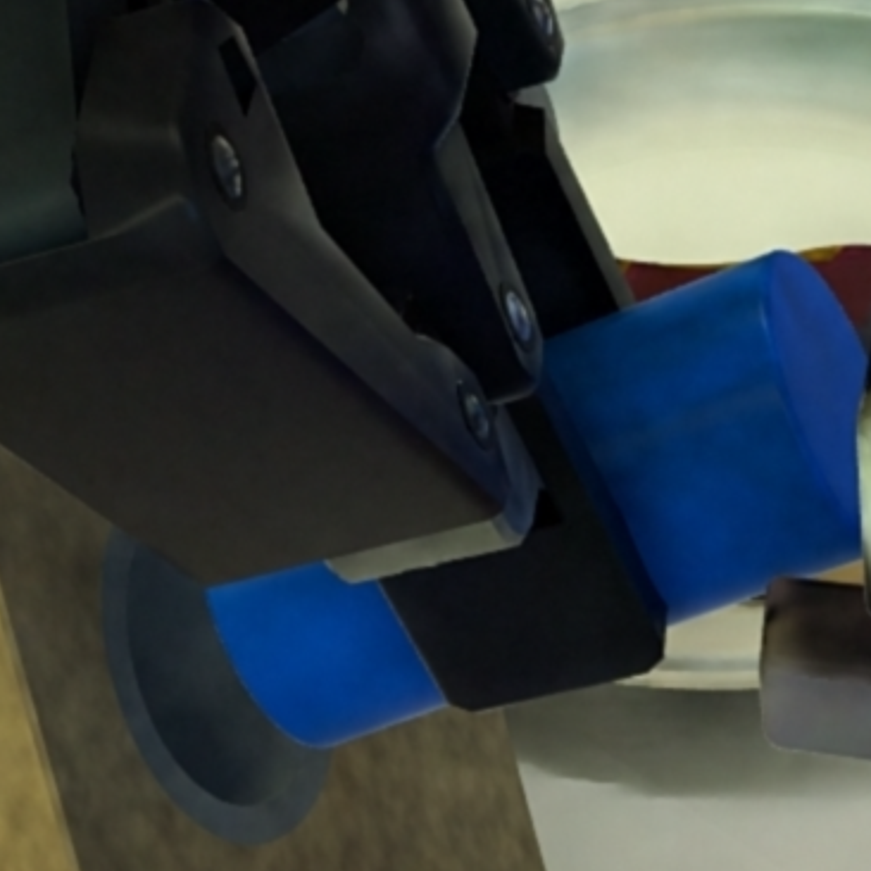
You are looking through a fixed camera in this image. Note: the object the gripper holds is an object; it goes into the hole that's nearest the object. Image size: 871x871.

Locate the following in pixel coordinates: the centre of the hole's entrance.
(223, 651)

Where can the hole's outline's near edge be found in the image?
(134, 674)

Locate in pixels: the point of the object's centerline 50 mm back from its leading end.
(739, 434)

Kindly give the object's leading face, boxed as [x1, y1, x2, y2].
[193, 467, 353, 749]

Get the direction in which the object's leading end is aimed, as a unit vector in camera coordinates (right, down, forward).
[-0.87, 0.31, 0.39]

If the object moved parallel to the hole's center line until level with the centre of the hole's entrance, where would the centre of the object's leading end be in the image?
(189, 629)

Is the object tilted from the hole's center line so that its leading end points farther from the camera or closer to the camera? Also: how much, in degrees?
Closer, 7°

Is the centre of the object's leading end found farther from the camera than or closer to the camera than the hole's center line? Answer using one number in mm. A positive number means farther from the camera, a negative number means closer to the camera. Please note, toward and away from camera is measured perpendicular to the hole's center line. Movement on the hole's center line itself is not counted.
-5

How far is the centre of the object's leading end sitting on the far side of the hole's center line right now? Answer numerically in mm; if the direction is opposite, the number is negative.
-5

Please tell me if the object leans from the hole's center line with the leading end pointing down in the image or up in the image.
Down

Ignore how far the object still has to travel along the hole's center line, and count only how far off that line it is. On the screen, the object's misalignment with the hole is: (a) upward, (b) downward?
(a) upward

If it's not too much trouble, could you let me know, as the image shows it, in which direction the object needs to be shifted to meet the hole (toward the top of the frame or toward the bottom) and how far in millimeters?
Toward the bottom of the frame, 3 mm
